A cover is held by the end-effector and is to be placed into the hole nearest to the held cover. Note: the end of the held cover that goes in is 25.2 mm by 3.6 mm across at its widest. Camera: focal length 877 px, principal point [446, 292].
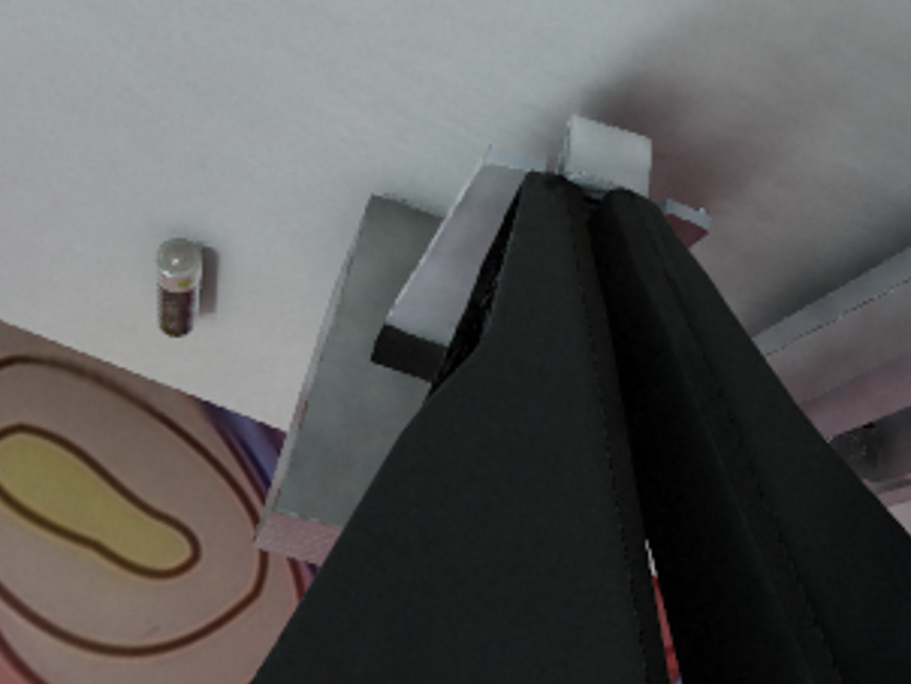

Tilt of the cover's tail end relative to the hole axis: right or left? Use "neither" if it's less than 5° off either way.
neither

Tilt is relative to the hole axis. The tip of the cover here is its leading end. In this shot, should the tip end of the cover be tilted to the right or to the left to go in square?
It should be tilted to the left.

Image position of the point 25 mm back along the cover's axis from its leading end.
[500, 295]

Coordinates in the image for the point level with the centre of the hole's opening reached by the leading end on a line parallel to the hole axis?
[440, 361]

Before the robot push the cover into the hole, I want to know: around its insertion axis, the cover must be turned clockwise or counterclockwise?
Clockwise

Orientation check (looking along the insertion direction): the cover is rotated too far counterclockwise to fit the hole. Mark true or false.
True

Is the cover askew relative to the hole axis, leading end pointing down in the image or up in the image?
Up

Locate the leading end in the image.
[456, 342]

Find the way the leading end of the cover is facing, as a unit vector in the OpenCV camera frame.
[-0.23, 0.31, 0.92]

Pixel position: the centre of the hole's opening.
[454, 367]

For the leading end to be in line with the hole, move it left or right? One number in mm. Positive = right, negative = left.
2.6

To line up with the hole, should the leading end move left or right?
Right

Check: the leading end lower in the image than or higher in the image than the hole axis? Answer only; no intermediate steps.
Higher

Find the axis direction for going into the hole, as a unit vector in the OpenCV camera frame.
[-0.26, 0.37, 0.89]
